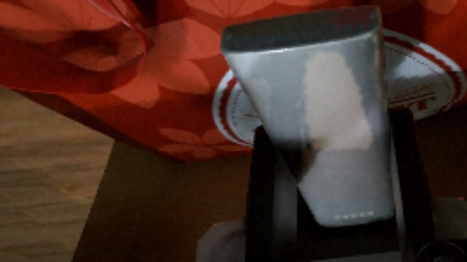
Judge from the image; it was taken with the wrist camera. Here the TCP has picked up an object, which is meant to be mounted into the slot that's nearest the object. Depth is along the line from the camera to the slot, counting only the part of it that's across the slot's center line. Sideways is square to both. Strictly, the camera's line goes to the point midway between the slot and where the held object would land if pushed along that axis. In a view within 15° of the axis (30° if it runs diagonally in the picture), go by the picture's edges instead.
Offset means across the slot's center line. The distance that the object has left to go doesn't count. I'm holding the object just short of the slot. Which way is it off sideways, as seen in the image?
Right.

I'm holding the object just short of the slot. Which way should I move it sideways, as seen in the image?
Left.

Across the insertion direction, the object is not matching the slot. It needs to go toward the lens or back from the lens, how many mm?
Toward the lens, 1.4 mm.

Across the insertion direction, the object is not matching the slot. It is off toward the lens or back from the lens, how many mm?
Back from the lens, 1.4 mm.

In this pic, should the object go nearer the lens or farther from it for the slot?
Nearer
